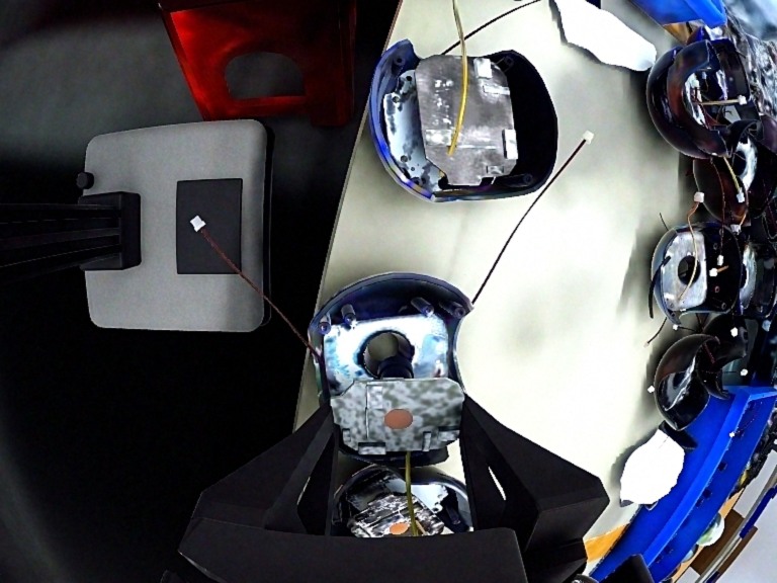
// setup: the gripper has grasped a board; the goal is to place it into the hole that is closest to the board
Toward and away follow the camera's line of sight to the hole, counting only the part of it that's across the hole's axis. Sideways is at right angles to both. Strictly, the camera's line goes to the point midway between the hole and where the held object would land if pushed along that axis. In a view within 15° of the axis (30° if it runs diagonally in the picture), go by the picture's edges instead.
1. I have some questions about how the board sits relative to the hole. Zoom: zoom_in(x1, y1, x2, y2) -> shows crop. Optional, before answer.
zoom_in(320, 300, 470, 450)
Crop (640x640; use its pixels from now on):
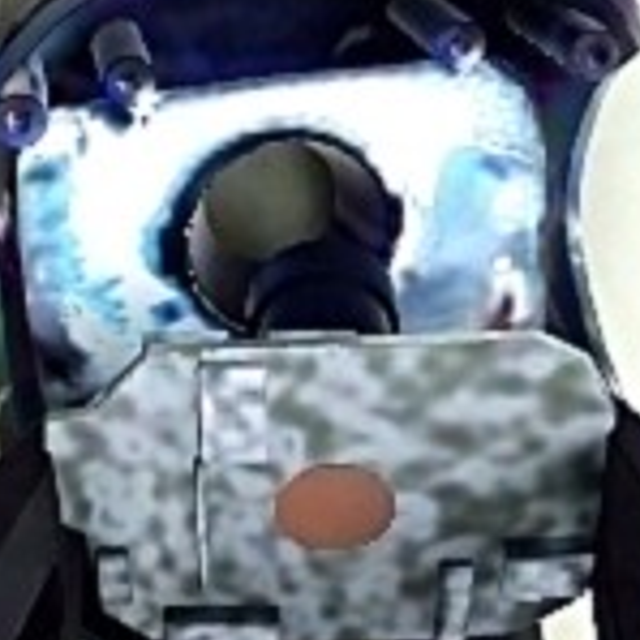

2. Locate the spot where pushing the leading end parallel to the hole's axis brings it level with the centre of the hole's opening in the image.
(313, 282)

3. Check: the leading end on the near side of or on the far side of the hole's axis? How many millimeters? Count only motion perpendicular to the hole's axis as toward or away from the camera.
far side, 6 mm

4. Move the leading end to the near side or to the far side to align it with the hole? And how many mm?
near side, 6 mm

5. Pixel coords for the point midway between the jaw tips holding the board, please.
(330, 458)

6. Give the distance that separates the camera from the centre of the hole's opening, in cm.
16.3 cm

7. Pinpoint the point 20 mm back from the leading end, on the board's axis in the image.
(329, 415)

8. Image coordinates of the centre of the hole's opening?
(293, 242)

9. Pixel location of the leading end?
(321, 297)

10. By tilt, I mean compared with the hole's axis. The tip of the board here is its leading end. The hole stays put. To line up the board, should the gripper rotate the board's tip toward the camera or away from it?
Rotate the tip 5.7° away from the camera.

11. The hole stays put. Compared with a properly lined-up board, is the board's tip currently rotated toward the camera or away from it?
The tip is rotated 5.7° toward the camera.
